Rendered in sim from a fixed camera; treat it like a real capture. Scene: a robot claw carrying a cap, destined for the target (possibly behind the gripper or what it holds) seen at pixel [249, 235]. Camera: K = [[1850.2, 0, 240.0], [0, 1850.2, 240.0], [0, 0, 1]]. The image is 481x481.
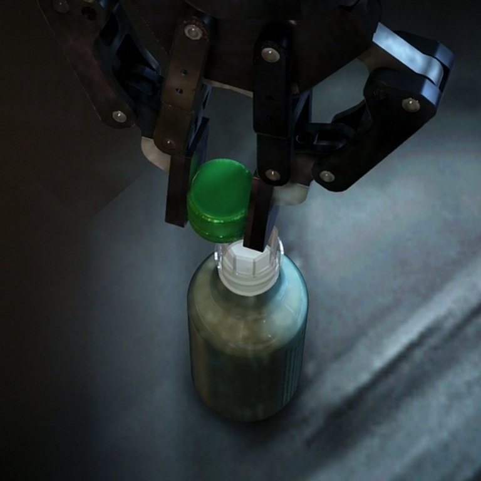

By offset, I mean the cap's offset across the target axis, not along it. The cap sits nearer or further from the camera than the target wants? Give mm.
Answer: Further, 6.4 mm.
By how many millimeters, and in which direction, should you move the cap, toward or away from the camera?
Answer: 6.4 mm toward the camera
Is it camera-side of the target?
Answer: No.
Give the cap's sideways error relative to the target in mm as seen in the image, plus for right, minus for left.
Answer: -9.9 mm
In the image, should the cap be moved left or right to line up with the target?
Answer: Right
